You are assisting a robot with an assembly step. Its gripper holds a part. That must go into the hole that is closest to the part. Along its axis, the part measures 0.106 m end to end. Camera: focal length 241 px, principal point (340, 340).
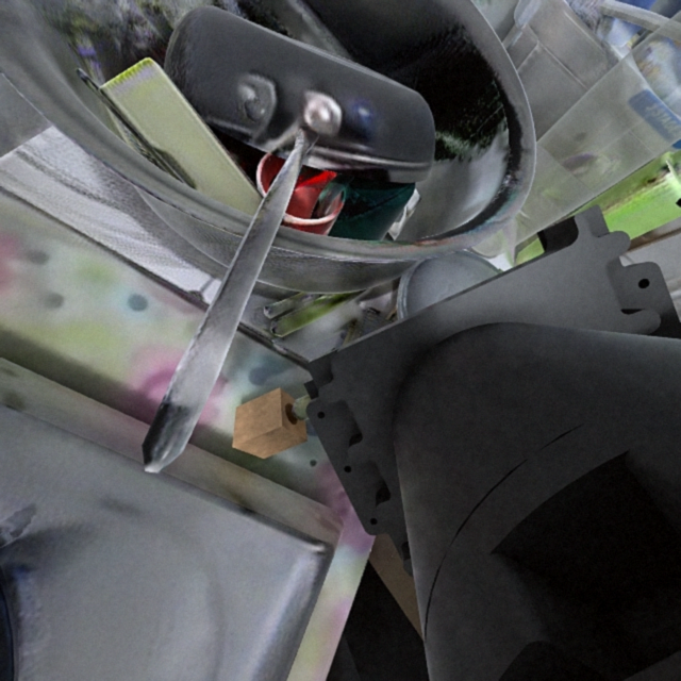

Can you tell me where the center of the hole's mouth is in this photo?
(291, 413)
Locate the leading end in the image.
(294, 412)
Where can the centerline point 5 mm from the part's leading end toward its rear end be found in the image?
(300, 410)
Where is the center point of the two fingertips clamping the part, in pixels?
(364, 379)
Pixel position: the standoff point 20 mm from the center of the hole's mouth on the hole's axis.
(315, 403)
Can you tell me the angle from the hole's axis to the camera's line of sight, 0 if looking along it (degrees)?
64 degrees
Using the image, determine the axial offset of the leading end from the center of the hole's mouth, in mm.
3 mm
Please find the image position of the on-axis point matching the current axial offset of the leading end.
(294, 412)
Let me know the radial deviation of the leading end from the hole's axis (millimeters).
2 mm
